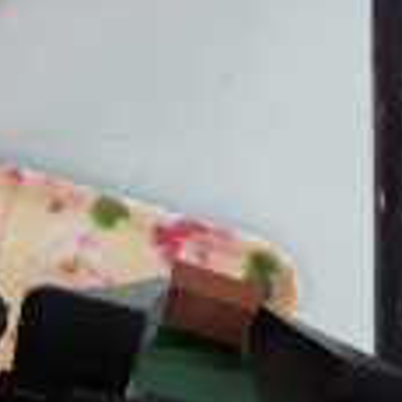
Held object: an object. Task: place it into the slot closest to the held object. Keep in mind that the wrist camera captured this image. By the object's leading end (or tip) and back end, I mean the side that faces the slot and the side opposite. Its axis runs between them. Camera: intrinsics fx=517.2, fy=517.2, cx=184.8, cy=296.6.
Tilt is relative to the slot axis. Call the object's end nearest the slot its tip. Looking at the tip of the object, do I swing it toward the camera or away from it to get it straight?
Toward
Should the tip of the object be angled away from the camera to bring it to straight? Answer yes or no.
no
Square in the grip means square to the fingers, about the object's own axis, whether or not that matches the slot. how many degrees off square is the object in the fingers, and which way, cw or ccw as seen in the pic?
7° cw
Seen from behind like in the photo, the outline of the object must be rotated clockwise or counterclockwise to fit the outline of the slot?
counterclockwise
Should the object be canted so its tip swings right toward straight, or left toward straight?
Right
